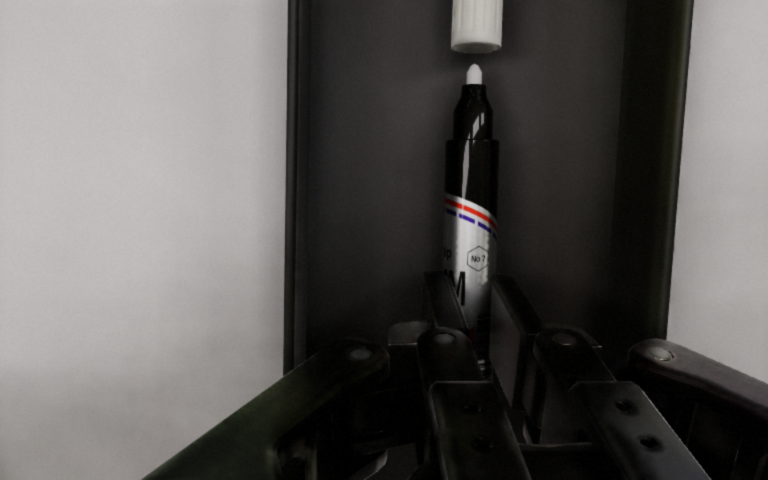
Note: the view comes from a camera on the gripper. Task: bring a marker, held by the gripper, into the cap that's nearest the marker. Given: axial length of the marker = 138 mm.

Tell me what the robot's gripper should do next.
It's lined up and straight, so push it straight in.
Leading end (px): (474, 63)
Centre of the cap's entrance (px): (475, 48)
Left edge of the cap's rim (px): (454, 48)
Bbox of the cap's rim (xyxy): [454, 43, 497, 53]
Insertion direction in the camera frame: [0.02, -0.99, -0.10]
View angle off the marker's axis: 79.0°
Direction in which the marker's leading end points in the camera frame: [0.01, -0.99, -0.10]
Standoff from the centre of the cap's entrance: 3.7 mm
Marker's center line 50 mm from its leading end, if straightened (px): (467, 243)
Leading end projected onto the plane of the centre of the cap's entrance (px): (475, 50)
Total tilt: 0.6°
